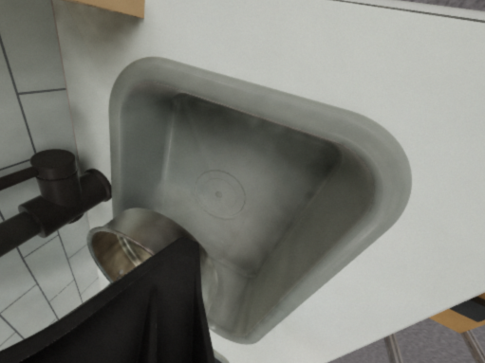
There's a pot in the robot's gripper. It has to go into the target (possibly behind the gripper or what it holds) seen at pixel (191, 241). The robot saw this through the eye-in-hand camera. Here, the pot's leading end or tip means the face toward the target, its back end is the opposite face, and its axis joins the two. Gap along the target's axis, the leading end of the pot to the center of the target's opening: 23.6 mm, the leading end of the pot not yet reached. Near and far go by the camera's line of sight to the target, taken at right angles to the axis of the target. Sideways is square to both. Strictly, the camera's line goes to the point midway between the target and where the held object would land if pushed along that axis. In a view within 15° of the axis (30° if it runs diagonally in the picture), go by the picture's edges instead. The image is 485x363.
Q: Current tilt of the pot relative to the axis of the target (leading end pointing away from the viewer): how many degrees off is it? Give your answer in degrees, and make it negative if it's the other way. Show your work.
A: If it were straight, the pot would be seen about 59° from end-on
It's seen about 63° from end-on
Its back end leans 63 - 59 = 4° away from the viewer, so its leading end points toward the viewer
Answer: -4
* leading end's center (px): (165, 253)
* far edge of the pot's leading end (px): (153, 271)
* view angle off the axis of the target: 52°
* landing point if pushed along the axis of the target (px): (181, 233)
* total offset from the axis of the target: 10.6 mm
